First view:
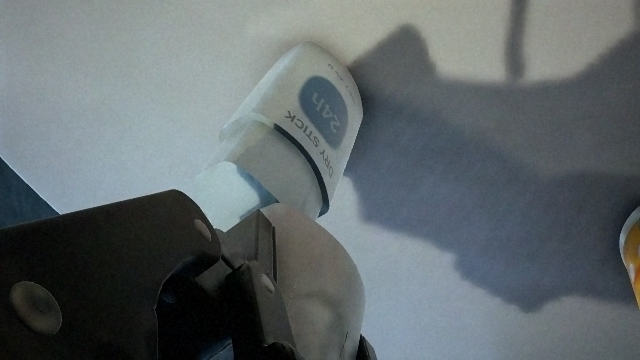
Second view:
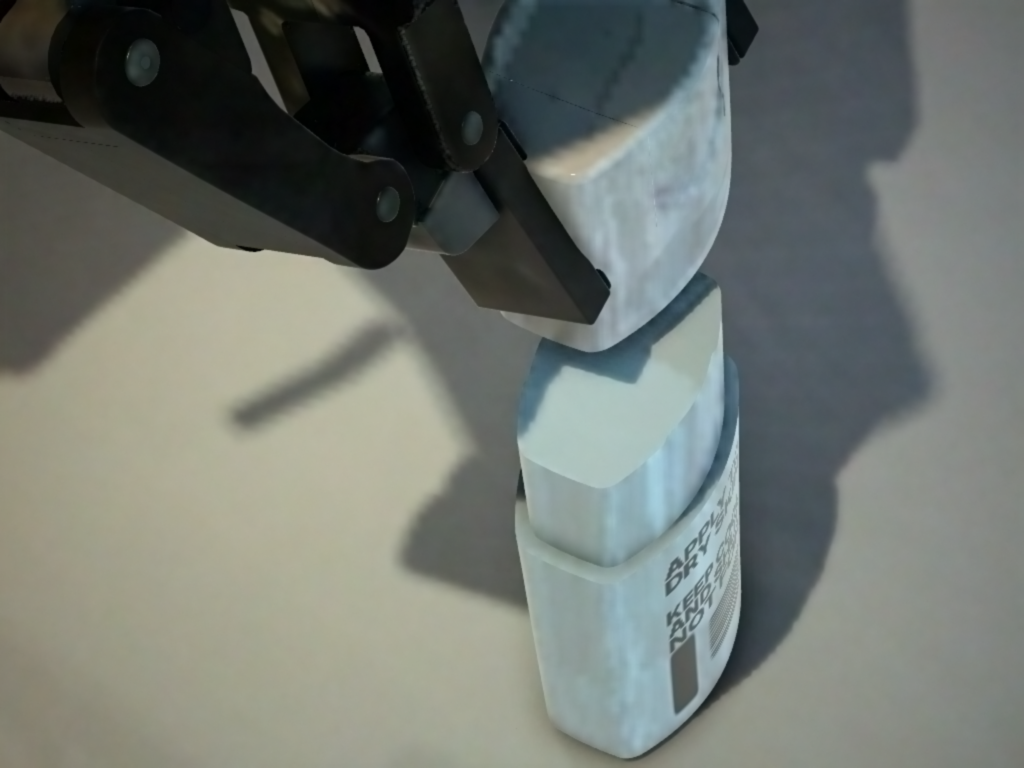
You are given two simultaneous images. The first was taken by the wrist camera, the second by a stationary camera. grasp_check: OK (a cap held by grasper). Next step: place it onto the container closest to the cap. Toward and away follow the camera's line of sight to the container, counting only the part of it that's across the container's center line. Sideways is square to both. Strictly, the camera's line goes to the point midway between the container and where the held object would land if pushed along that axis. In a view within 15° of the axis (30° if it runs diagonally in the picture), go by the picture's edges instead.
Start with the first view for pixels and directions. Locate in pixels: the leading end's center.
(303, 265)
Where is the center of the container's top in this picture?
(248, 218)
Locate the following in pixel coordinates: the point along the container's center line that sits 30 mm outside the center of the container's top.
(210, 286)
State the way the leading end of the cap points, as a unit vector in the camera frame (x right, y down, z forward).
[0.21, -0.53, 0.82]
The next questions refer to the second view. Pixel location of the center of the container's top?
(619, 365)
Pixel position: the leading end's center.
(614, 222)
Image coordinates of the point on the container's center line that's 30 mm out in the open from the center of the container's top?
(609, 259)
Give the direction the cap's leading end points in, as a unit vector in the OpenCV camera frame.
[0.09, 0.50, 0.86]
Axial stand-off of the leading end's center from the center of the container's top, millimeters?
7 mm
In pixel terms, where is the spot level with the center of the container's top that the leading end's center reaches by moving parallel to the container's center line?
(616, 245)
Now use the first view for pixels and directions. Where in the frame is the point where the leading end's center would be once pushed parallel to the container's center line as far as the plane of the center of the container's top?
(308, 251)
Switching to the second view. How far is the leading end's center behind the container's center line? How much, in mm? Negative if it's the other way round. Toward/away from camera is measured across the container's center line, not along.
21
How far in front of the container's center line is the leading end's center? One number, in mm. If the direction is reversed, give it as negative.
-21
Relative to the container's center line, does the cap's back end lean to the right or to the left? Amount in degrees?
1° left
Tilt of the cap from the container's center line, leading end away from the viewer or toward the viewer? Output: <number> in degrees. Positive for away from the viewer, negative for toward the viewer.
-1
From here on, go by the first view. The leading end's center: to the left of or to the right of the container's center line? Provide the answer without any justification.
right
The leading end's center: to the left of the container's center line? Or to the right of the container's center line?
right
